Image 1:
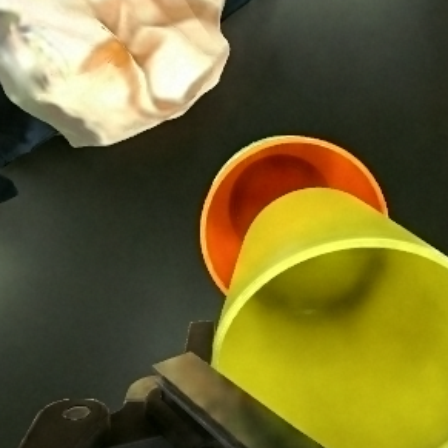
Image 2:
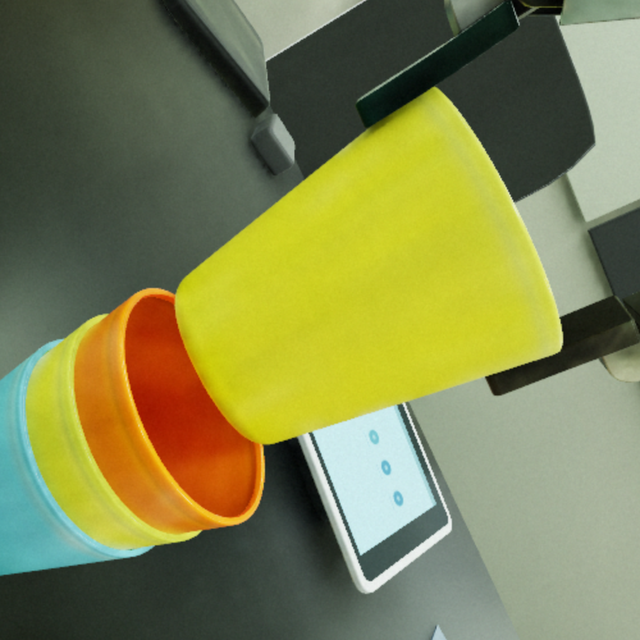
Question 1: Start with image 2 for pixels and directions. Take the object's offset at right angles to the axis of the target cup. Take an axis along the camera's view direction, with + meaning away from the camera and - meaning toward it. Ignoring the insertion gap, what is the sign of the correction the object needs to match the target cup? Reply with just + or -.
-
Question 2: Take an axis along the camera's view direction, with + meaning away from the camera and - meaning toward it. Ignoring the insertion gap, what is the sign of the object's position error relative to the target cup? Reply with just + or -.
+
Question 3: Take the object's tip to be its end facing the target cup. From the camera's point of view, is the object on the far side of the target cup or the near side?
The far side
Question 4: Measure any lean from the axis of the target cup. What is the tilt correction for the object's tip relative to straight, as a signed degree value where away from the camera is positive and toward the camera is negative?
+9.5°
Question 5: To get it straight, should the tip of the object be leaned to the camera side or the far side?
Lean it 9.5° to the far side.
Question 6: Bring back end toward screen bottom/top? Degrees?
Toward screen bottom, 3.6°
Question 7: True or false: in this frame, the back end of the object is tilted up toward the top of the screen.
True
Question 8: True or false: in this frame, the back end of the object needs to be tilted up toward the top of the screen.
False
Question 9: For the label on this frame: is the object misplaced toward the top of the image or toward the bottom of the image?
Top
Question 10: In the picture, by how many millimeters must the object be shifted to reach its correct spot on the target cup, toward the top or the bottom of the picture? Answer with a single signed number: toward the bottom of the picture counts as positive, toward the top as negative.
+8.0 mm
